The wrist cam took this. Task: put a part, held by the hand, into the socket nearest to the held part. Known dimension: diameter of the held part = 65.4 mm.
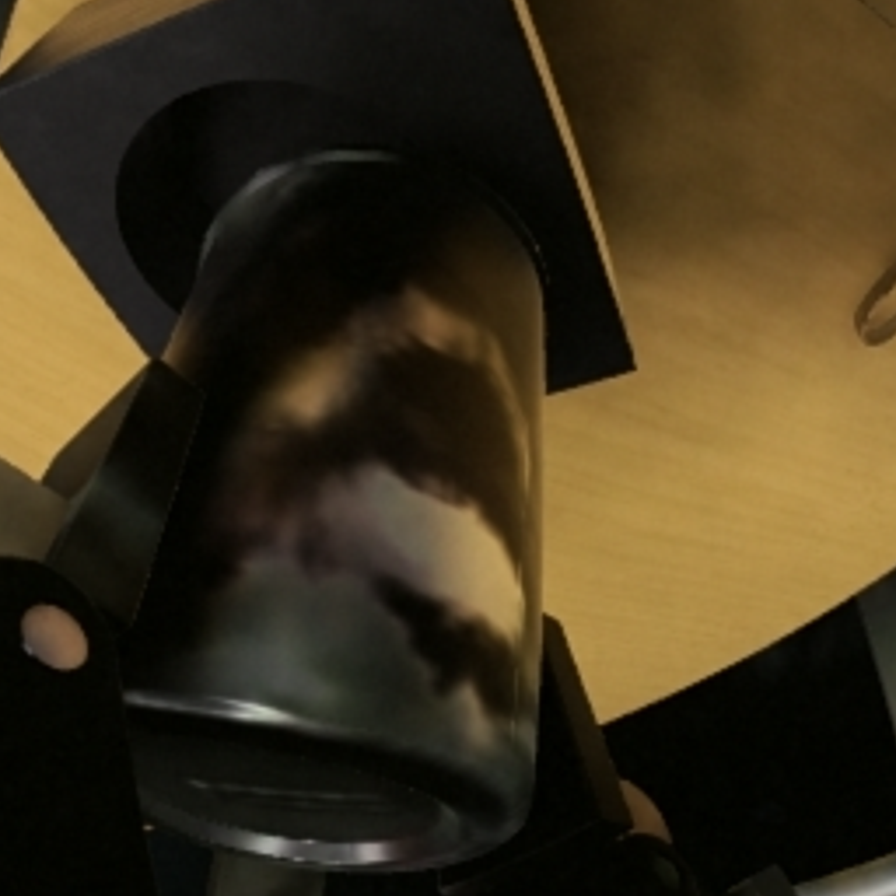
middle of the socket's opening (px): (281,239)
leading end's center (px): (371,309)
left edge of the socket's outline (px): (112,199)
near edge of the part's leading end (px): (411,148)
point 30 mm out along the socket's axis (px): (248,355)
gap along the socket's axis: 8.3 mm
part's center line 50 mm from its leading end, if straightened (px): (341,550)
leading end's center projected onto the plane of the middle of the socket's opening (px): (375,279)
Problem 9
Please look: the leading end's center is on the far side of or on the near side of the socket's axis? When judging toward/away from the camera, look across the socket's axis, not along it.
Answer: far side
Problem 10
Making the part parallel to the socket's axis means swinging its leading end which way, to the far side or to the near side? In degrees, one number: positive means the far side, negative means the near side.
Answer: -8
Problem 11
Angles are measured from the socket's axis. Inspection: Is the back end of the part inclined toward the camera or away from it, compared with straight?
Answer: The back end is inclined 8° toward the camera.
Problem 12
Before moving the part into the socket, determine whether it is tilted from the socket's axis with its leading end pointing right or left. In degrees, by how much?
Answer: right, 3 degrees
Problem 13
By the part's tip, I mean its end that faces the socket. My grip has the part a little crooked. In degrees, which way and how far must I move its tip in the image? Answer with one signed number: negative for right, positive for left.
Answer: 3°
